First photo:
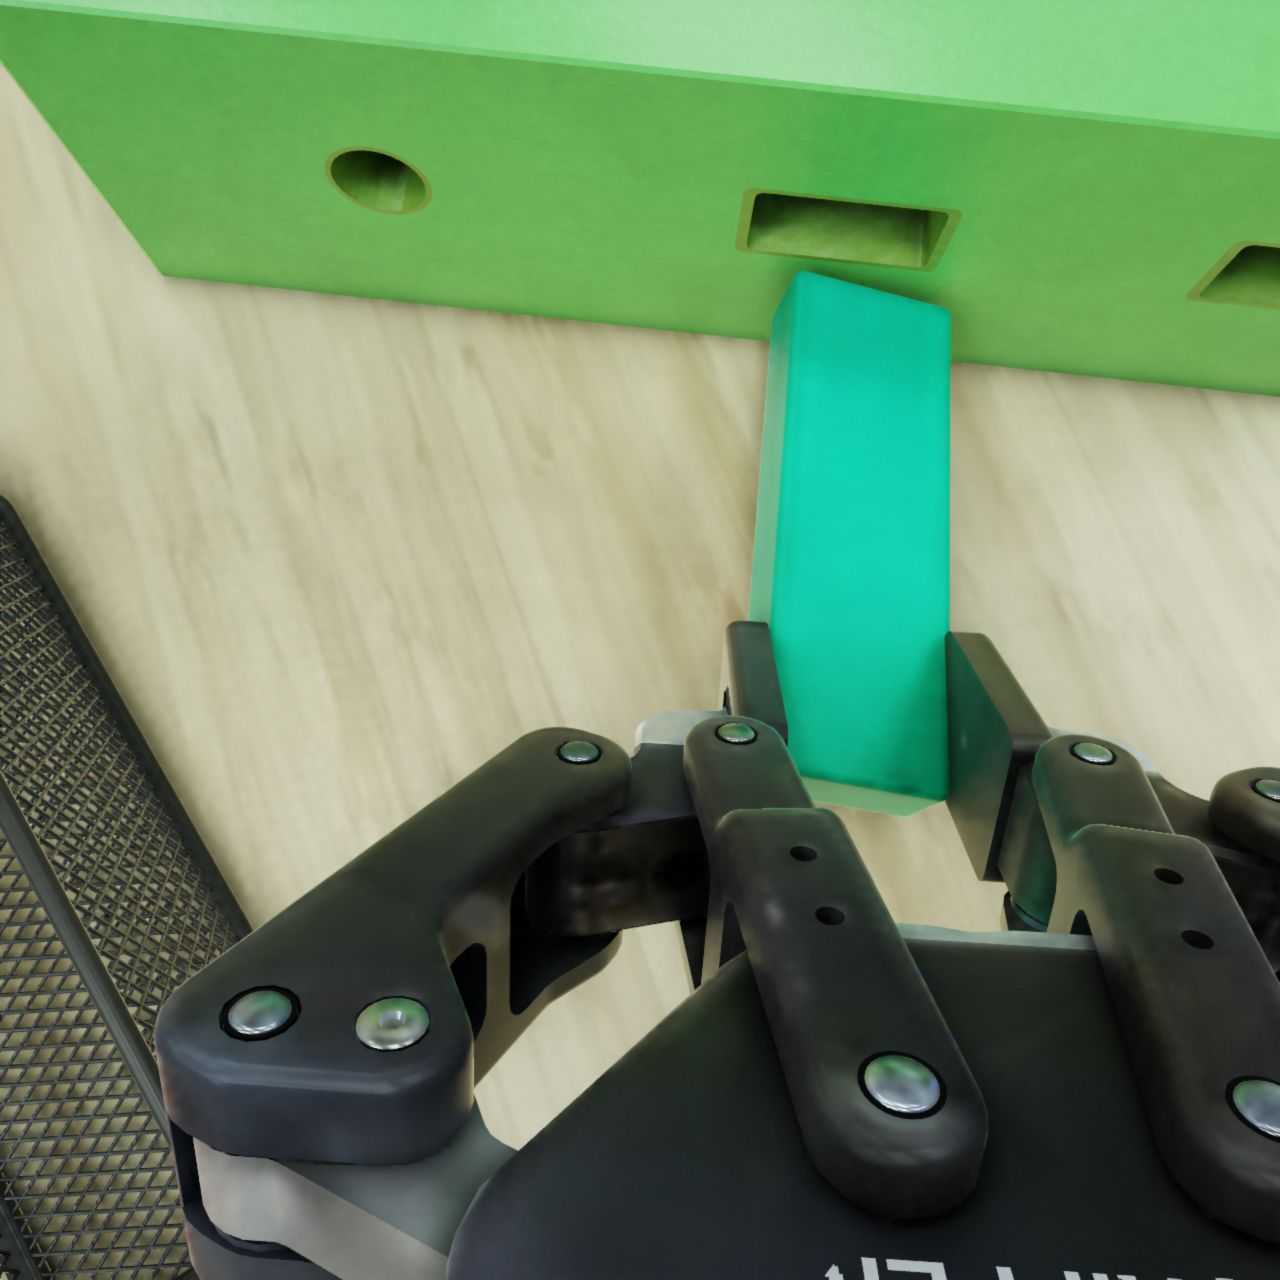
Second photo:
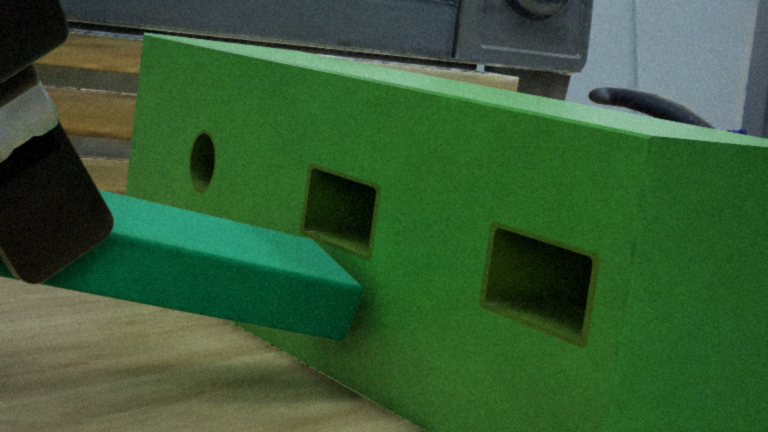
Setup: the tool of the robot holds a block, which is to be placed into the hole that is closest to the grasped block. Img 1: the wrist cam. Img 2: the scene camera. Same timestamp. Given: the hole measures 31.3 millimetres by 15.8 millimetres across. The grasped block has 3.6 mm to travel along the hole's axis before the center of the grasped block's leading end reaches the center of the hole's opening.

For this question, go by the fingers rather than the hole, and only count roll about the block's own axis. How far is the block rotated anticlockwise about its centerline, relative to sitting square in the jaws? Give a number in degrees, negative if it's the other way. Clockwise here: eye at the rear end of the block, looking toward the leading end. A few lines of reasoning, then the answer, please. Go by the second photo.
Across its leading end, its midline runs from (318, 316) to (340, 262)
Square in the fingers, that would run from (321, 319) to (336, 260)
So it's rolled about 13° clockwise
So: -13
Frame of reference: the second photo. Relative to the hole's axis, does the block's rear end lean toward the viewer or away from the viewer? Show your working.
If it were straight, the block would be seen about 60° from end-on
It's seen about 59° from end-on
Its rear end leans 60 - 59 = 1° toward the viewer, so its leading end points away from the viewer
So: toward
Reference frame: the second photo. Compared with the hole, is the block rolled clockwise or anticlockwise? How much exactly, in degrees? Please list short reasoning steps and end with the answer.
Across its leading end, its midline runs from (318, 316) to (340, 262)
Matched to the hole, that would run from (321, 318) to (337, 260)
So it's rolled about 12° clockwise
So: 12 degrees clockwise
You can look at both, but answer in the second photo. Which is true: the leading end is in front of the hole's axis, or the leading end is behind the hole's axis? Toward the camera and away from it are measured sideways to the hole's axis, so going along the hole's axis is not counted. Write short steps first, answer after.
The second photo: leading end at (329, 289), hole at (338, 210)
The first photo: leading end at (860, 311), hole at (843, 231)
Let g be the gap along the axis, d the offset away from the second photo's camera, and s the offset downward in the second photo
s ≈ 18.7 mm
In the second photo it looks 1.2 mm out along the axis: 0.87 g + 0.5 d - 0.02 s = 1.2
In the first photo it looks 4.1 mm across the axis (right is positive): -1.0 d + 0.03 s = 4.1
Solving: g = 3.8 mm, d = -3.5 mm
So: in front
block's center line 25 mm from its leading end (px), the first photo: (855, 427)
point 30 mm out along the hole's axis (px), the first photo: (830, 396)
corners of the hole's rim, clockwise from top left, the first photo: (756, 192), (951, 212), (924, 268), (745, 249)
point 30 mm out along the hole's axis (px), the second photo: (223, 204)
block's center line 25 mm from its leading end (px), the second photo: (235, 269)
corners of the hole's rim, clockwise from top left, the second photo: (311, 167), (376, 188), (367, 256), (303, 231)
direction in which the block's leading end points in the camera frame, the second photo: [0.82, 0.21, 0.54]
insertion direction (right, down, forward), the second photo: [0.85, 0.05, 0.53]
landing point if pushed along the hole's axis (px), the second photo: (342, 290)
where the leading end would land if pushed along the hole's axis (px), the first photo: (861, 293)
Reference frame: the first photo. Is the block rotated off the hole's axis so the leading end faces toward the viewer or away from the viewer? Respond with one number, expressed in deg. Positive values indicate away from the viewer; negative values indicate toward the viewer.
9
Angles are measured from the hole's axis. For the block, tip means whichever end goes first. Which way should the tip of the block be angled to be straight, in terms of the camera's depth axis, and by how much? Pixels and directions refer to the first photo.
Toward the camera, 9°
